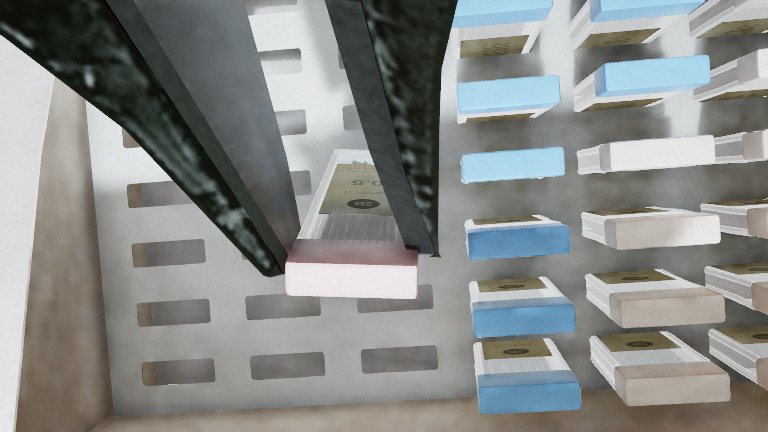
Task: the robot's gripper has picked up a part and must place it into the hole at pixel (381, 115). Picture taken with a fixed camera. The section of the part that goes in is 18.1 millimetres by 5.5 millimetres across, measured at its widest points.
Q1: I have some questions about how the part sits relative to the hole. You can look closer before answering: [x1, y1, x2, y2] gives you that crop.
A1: [290, 10, 560, 280]
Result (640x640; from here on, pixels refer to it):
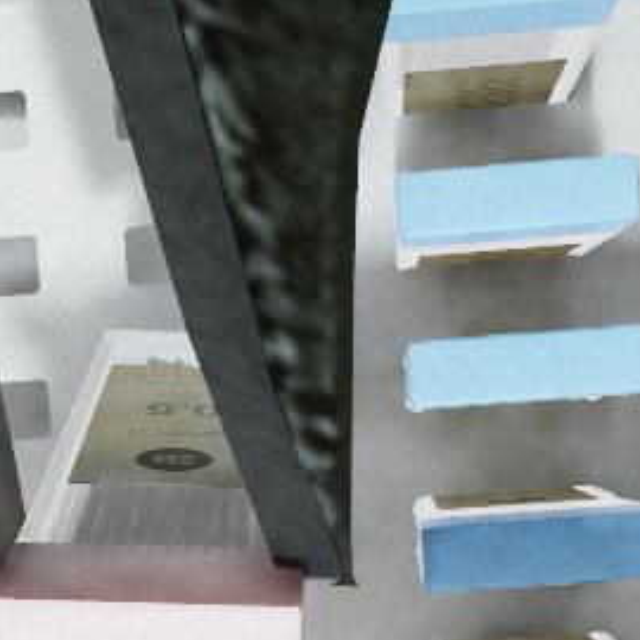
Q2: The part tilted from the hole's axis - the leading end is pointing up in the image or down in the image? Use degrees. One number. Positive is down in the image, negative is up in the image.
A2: -15
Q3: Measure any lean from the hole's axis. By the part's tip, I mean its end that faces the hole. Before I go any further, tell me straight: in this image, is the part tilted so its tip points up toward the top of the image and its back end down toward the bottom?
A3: Yes
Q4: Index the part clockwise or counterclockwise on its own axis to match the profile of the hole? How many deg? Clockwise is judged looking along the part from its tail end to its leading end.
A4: counterclockwise, 6°
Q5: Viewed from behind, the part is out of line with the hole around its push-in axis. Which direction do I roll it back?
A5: Counterclockwise
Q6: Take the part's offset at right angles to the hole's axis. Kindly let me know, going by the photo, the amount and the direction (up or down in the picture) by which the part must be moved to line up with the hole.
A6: Up, 11 mm
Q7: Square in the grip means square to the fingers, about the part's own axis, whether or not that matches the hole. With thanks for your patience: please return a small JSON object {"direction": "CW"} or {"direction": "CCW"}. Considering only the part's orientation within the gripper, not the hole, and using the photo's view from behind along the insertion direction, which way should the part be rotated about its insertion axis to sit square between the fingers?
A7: {"direction": "CCW"}
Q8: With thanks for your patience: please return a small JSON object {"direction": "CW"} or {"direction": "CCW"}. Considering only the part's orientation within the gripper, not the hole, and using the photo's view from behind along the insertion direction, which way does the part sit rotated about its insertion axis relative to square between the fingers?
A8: {"direction": "CW"}
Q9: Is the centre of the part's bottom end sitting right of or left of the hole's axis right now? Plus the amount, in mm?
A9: left, 1 mm
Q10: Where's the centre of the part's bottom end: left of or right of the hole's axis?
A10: left
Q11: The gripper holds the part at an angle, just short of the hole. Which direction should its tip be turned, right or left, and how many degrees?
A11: Right, 3 degrees
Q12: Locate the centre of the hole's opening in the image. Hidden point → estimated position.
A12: x=215, y=249
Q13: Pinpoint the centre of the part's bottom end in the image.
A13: x=201, y=358
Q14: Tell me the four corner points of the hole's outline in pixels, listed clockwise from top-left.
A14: x=122, y=226, x=305, y=210, x=310, y=272, x=127, y=287
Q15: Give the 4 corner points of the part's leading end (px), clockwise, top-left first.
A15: x=104, y=327, x=299, y=332, x=297, y=389, x=104, y=384
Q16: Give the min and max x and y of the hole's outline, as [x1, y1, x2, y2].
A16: [122, 210, 310, 287]
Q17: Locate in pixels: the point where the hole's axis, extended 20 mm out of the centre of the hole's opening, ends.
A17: x=196, y=229
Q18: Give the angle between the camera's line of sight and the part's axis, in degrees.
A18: 13°
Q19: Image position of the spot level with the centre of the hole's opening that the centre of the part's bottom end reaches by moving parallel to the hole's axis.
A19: x=207, y=360
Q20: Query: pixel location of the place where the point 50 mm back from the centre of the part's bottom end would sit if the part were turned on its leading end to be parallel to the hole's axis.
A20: x=133, y=336
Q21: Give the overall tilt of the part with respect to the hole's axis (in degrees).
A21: 15°
